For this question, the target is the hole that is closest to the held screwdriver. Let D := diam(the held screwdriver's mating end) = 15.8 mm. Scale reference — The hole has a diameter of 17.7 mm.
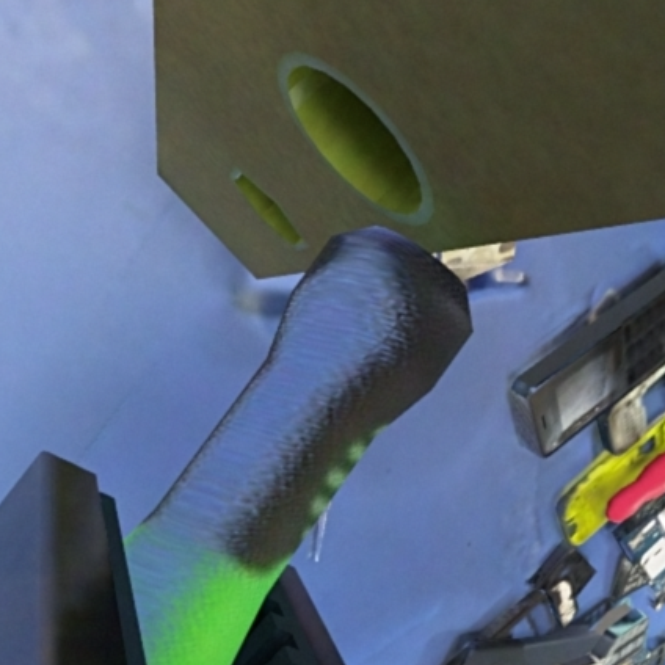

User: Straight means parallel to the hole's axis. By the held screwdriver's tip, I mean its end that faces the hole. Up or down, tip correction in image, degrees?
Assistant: Down 10°
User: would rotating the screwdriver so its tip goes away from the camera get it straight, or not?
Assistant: yes
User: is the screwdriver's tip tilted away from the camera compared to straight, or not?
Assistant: no
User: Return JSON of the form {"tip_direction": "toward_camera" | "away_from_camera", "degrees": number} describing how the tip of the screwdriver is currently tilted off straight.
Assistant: {"tip_direction": "toward_camera", "degrees": 4}
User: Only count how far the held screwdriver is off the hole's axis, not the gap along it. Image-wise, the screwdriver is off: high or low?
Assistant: Low
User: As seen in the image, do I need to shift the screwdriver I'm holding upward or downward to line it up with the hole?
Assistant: upward
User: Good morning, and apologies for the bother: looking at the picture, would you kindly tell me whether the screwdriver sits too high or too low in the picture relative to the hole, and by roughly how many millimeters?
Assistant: Too low, by 12 mm
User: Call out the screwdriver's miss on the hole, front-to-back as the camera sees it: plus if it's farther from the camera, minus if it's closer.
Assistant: -2 mm
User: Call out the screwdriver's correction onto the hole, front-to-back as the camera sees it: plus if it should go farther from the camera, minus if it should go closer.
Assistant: +2 mm
